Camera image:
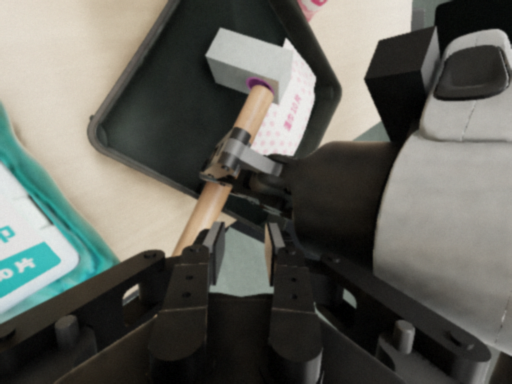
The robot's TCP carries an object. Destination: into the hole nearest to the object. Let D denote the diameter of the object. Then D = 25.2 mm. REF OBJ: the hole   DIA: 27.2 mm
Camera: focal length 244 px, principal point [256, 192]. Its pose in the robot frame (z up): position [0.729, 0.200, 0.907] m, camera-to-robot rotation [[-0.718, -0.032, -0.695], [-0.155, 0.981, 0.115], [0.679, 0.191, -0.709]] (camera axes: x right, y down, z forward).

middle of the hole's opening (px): [259, 88]
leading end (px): [263, 92]
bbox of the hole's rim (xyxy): [248, 79, 271, 96]
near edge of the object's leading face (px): [266, 86]
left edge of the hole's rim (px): [248, 81]
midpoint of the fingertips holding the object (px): [220, 176]
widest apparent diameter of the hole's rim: 26 px
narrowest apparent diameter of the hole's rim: 13 px
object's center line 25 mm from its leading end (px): [253, 112]
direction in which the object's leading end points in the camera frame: [0.40, -0.90, 0.17]
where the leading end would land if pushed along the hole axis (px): [264, 90]
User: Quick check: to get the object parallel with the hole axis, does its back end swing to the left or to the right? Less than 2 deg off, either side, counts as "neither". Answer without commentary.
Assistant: neither
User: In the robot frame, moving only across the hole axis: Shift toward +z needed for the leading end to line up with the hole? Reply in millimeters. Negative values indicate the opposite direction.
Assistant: -3
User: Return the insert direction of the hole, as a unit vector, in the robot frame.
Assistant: [-0.37, -0.93, 0.00]
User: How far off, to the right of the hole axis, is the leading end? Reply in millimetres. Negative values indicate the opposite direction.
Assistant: 5
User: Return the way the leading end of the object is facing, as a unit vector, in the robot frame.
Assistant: [-0.38, -0.93, -0.02]
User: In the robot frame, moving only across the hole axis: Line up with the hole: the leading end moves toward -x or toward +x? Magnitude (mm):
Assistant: 4 mm +x
